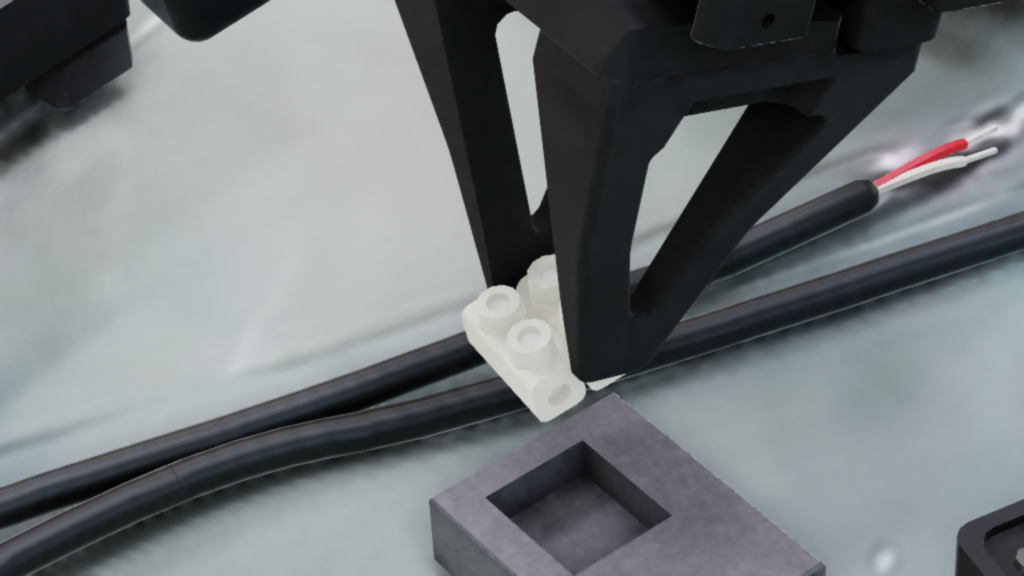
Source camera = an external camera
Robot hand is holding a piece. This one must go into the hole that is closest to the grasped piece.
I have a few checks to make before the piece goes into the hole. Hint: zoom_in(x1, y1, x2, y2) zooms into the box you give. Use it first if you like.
zoom_in(330, 116, 790, 576)
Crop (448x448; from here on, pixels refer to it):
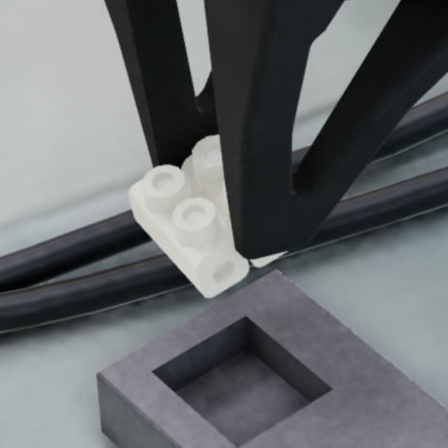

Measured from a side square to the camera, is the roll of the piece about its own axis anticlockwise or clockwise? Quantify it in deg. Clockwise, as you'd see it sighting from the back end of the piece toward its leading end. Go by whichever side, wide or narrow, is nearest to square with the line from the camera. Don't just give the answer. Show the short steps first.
Across its leading end, its midline runs from (171, 263) to (264, 206)
Square to the camera, that would run from (164, 250) to (272, 220)
So it's rolled about 21° anticlockwise
So: anticlockwise, 21°

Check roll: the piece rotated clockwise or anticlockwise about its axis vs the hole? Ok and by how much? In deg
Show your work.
Across its leading end, its midline runs from (171, 263) to (264, 206)
Matched to the hole, that would run from (175, 267) to (260, 203)
So it's rolled about 7° clockwise
So: clockwise, 7°

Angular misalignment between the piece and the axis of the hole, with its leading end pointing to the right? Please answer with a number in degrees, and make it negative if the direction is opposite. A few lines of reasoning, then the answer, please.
Leading end at (218, 235)
10 mm back along its center line: (208, 198)
If it were straight, that would be at (216, 194)
The difference has a component of 8.2 px to the left
At about 5.57 px/mm, that's 8.2 / 5.57 = 1.5 mm
Its back end leans asin(1.5 / 10) = 9° that way, so its leading end points to the right
So: 9

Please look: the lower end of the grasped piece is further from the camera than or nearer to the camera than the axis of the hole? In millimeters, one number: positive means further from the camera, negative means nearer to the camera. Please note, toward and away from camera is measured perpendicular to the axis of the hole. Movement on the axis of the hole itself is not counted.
18.7

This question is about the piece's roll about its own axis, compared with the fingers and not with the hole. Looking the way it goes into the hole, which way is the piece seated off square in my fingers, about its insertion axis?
Clockwise

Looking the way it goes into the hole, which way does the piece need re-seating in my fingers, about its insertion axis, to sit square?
Counterclockwise

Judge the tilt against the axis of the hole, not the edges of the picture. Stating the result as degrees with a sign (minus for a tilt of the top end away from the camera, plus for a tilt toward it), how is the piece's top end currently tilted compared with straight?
+6°
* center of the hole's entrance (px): (241, 380)
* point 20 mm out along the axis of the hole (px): (238, 300)
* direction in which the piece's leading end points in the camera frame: [0.19, 0.66, 0.72]
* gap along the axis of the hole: 18.8 mm
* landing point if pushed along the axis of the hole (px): (222, 309)
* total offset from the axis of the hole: 18.9 mm
